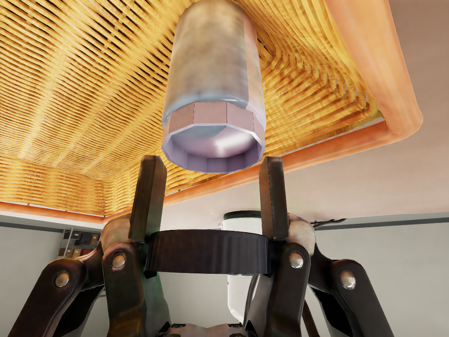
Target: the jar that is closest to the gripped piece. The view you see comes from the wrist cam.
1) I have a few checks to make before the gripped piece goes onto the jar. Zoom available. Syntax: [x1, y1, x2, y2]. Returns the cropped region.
[120, 60, 360, 300]
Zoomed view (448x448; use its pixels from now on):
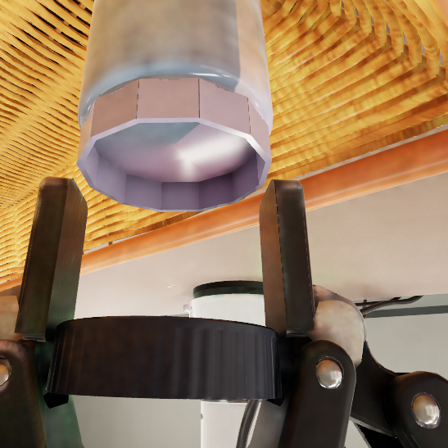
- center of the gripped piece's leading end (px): x=168, y=331
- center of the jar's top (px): x=175, y=175
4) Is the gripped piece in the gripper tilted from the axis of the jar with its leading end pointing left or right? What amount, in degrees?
right, 1 degree
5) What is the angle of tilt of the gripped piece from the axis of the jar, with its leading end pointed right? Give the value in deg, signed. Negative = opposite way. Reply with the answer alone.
1
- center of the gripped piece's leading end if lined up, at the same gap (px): x=171, y=322
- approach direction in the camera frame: [0.00, -0.91, 0.42]
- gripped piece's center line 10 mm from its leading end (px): x=166, y=376
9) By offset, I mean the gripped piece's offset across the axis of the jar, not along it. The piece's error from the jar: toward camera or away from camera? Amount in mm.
Away from camera, 16.6 mm.
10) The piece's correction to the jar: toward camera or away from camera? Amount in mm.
Toward camera, 16.6 mm.
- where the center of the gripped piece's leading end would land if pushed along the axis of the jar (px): x=172, y=204
